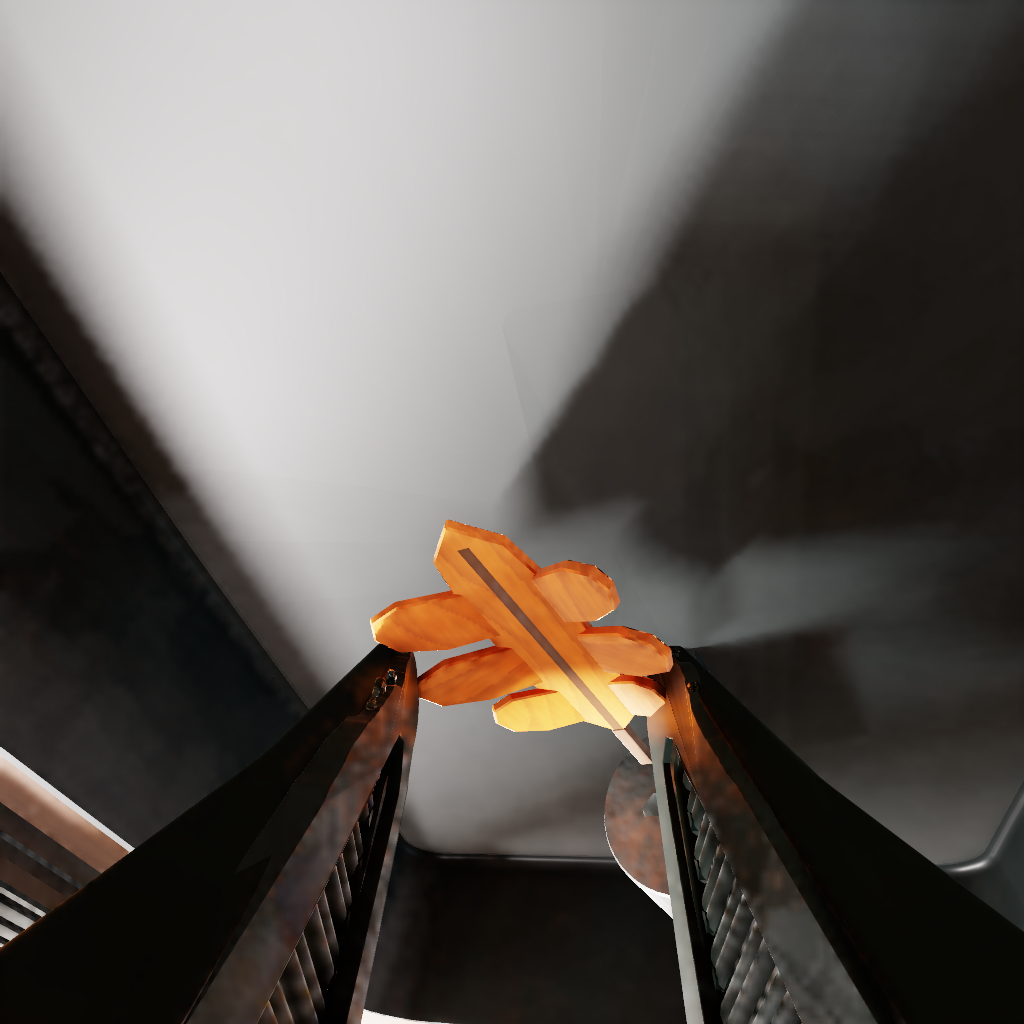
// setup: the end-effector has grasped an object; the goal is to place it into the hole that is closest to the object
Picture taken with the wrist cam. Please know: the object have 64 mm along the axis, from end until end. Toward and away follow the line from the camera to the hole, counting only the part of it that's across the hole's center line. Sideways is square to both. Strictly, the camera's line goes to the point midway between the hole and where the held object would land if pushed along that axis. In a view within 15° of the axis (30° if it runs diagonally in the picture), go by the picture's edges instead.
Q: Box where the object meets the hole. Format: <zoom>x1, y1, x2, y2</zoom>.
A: <zoom>470, 580, 800, 910</zoom>
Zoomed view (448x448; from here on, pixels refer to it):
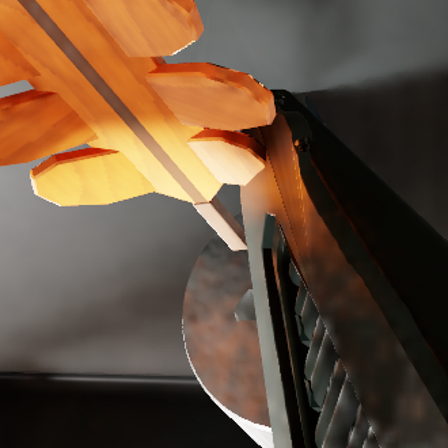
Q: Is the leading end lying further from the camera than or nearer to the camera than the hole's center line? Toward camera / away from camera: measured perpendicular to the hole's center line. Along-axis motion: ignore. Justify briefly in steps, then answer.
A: Leading end at (240, 243), hole at (289, 300)
Gap along the axis ≈ 5.0 mm
Pushed straight in, it lands at (256, 262)
Its miss has a component of 50.7 px further from the camera
Scale that way ≈ 7.29 px/mm
Offset = 50.7 / 7.29 = 7.0 mm
=> further
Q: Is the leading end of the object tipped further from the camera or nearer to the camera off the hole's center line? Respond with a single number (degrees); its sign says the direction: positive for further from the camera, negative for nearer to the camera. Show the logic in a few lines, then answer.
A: If it were straight, the object would be seen about 36° from end-on
It's seen about 30° from end-on
Its tail end leans 36 - 30 = 6° nearer to the camera, so its leading end points further from the camera
=> 6
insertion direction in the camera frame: [0.51, 0.69, 0.51]
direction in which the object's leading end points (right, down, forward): [0.48, 0.64, 0.60]
